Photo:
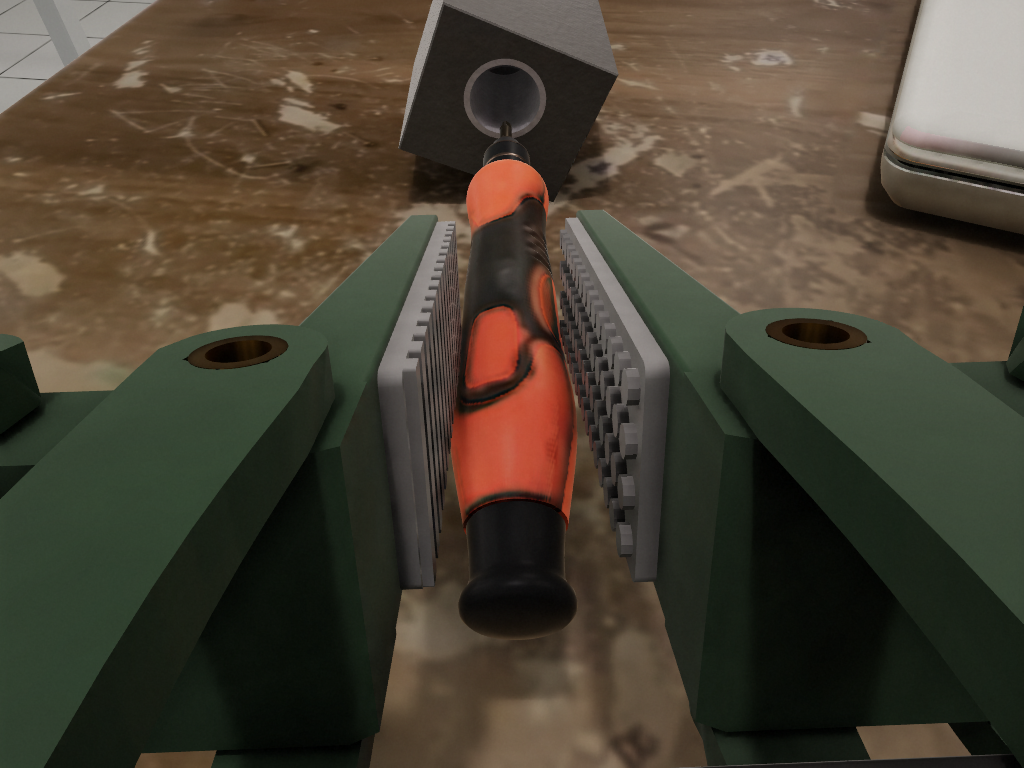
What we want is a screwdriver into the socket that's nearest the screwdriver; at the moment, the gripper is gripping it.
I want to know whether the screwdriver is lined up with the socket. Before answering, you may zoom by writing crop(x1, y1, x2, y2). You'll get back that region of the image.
crop(340, 0, 690, 350)
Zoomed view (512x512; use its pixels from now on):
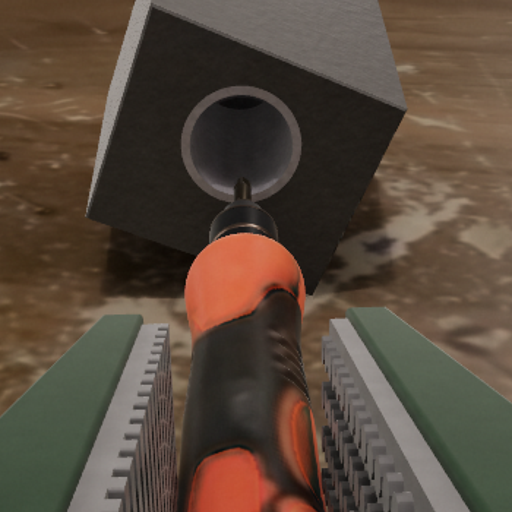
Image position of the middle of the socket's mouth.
(241, 147)
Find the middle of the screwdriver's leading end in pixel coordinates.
(242, 178)
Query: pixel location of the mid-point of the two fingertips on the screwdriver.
(247, 418)
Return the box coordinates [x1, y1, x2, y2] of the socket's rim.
[189, 95, 292, 195]
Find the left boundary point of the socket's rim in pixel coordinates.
(189, 148)
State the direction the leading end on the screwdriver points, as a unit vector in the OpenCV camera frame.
[-0.02, -0.75, 0.66]
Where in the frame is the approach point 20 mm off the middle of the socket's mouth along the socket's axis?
(242, 199)
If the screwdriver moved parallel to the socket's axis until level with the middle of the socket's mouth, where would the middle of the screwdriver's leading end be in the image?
(240, 125)
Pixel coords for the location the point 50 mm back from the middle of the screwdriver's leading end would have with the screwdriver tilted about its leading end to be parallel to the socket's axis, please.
(245, 352)
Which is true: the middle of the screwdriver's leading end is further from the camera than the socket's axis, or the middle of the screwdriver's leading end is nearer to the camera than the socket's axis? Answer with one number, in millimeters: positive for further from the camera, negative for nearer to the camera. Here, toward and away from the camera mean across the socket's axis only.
-4.2
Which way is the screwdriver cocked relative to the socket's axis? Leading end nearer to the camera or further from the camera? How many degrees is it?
Nearer, 1°
